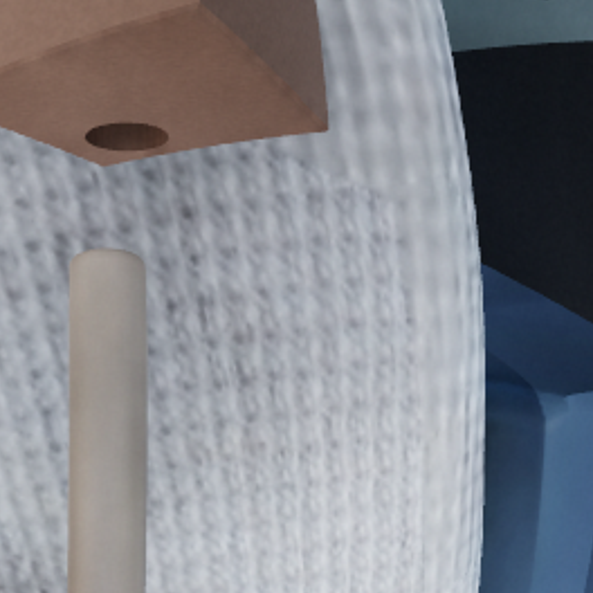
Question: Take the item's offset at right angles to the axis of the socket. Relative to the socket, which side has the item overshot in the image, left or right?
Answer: Left

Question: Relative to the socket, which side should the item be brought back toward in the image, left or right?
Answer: Right

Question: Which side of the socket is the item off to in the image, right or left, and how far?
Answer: Left, 4 mm

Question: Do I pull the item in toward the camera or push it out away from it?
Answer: Pull it in toward the camera, 4 mm.

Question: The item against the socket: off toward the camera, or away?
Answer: away

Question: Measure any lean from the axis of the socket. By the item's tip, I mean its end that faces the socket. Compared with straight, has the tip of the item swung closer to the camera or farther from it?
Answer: farther
